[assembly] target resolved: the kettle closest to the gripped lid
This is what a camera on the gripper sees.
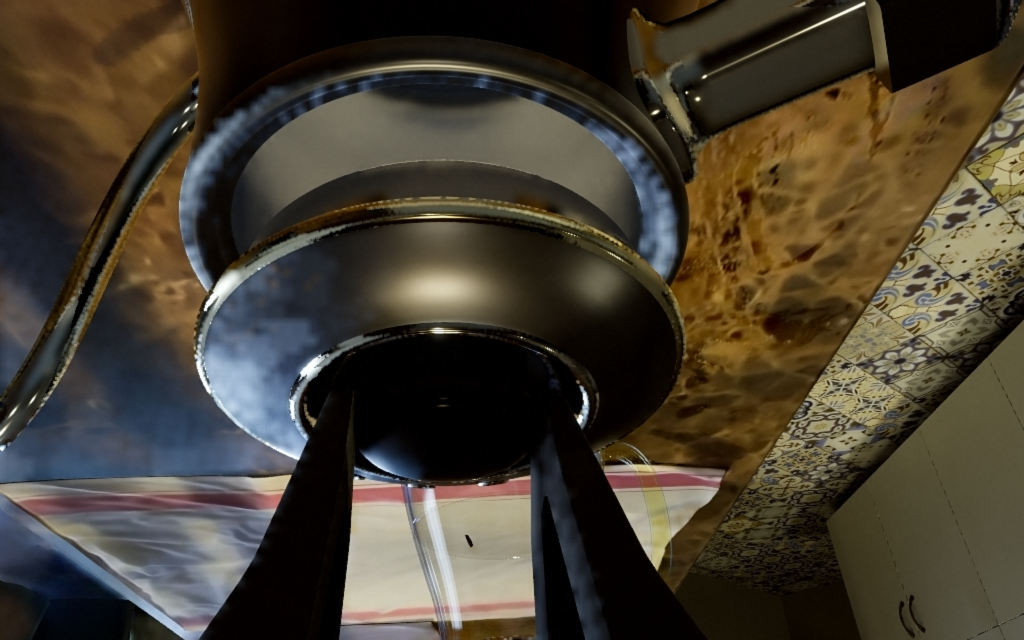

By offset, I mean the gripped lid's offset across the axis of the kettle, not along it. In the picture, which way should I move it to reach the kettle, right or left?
left
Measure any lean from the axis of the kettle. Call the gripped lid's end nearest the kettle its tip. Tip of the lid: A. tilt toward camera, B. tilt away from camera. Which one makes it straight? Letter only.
A
